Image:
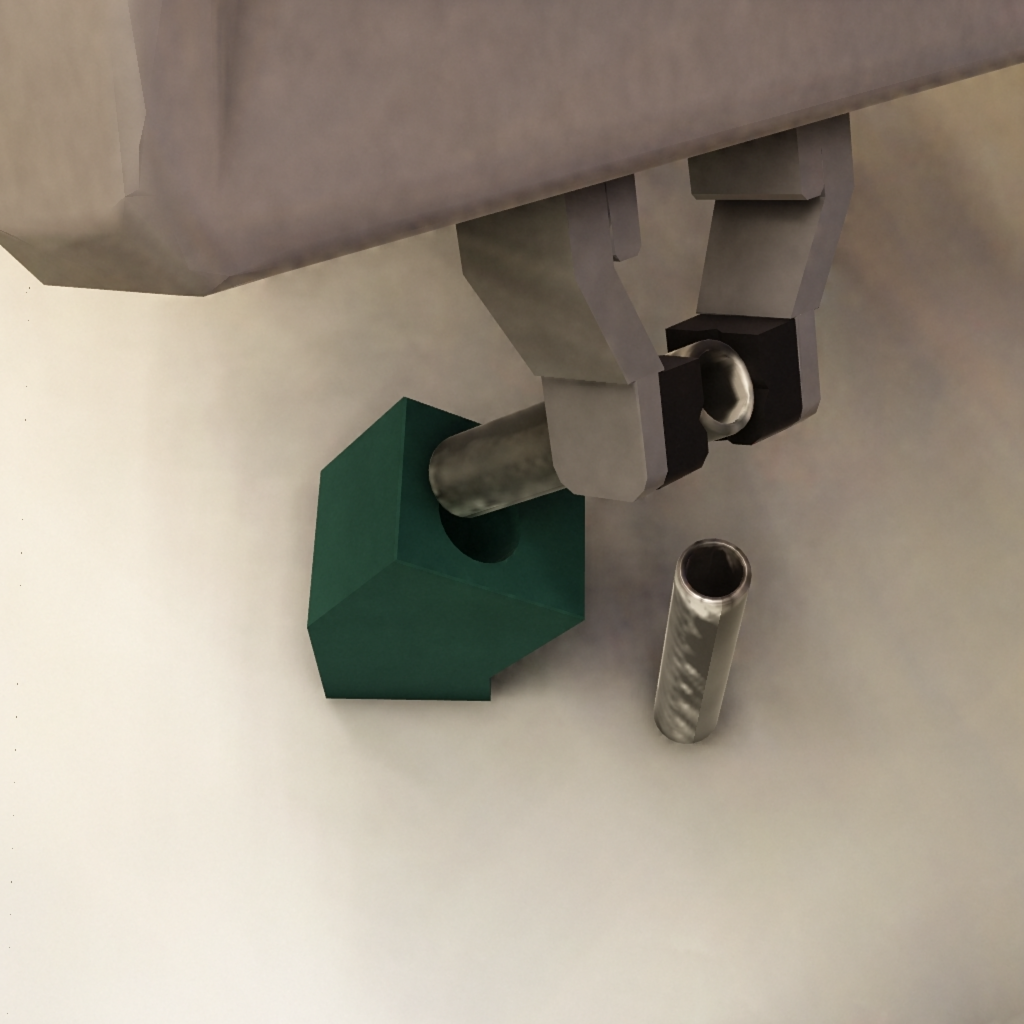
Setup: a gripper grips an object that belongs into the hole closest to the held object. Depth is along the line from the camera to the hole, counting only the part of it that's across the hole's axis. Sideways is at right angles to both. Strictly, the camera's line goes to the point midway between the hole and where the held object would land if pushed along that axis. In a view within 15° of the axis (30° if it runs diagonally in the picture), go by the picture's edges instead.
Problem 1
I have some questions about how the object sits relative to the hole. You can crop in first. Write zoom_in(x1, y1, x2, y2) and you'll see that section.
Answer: zoom_in(350, 410, 610, 670)
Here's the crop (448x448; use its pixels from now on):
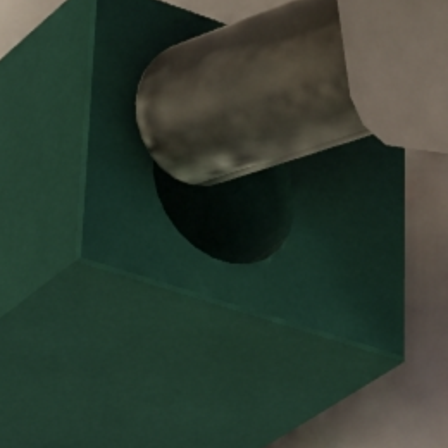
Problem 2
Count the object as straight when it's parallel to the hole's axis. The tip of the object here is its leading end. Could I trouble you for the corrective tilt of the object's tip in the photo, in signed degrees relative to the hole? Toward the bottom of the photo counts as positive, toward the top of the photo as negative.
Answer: +12°
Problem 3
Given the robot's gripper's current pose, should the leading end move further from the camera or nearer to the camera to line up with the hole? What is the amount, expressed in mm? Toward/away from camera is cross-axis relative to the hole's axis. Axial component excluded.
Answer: Further, 1 mm
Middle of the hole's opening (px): [224, 185]
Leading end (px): [190, 116]
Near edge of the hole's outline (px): [173, 226]
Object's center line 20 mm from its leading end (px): [315, 72]
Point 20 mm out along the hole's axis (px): [334, 104]
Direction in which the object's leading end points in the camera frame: [-0.62, 0.20, 0.76]
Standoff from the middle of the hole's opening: 3 mm
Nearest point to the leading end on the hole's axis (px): [239, 174]
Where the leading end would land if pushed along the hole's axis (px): [175, 128]
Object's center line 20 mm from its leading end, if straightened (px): [298, 31]
